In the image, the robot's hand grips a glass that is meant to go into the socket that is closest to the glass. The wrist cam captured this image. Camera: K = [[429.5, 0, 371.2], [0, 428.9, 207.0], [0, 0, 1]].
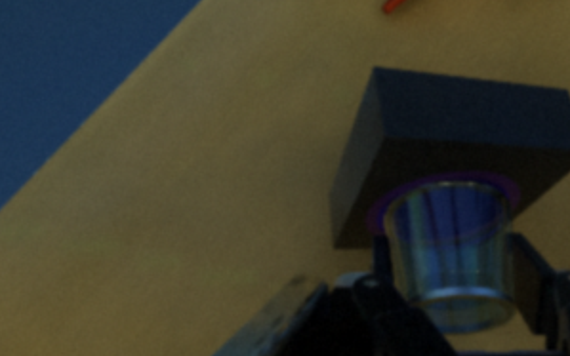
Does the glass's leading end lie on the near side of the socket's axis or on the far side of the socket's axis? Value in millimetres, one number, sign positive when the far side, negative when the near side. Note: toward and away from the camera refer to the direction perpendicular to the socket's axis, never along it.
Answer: -9

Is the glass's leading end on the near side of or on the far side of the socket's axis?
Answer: near side

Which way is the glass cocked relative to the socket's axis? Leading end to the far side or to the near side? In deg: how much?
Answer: far side, 8 degrees

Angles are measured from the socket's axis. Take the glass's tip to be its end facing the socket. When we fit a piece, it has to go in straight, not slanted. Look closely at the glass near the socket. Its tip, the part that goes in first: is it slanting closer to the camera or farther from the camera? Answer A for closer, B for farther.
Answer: B

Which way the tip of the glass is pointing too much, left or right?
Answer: It points too much to the right.

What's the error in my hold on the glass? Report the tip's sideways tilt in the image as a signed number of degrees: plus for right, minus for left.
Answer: 5°

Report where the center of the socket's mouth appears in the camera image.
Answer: (441, 213)

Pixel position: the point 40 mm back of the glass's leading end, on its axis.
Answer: (457, 317)

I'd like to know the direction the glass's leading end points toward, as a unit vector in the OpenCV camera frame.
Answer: [0.00, -0.82, 0.57]

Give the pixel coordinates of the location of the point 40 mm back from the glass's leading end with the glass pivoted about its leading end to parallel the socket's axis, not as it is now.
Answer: (469, 320)

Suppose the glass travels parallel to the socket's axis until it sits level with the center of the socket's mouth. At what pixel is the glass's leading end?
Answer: (443, 203)
